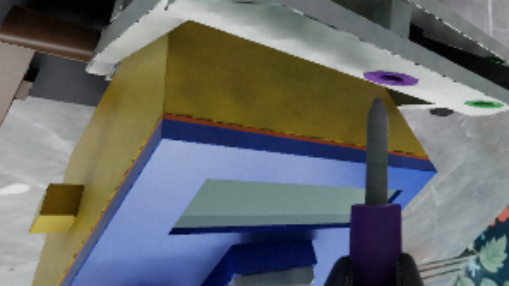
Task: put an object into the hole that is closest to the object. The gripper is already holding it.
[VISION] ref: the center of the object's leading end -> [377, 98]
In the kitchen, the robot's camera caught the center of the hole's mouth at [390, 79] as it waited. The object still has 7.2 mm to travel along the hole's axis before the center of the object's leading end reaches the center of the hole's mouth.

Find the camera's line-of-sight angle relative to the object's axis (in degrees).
77.4 deg
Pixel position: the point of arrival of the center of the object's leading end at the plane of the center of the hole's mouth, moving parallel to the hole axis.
[380, 75]
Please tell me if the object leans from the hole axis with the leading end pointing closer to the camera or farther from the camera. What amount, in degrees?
farther, 2.0 deg
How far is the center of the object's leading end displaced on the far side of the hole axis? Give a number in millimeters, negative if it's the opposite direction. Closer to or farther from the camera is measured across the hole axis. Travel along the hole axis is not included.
-3.2
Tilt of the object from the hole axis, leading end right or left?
left
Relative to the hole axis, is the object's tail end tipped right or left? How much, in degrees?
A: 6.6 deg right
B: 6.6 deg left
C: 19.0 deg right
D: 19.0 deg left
A
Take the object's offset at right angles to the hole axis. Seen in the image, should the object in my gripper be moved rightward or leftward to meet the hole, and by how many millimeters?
Rightward, 3.2 mm
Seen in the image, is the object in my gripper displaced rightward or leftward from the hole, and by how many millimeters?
Leftward, 3.2 mm
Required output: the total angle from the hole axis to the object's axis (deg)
6.9 deg
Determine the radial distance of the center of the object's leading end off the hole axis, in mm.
4.5 mm
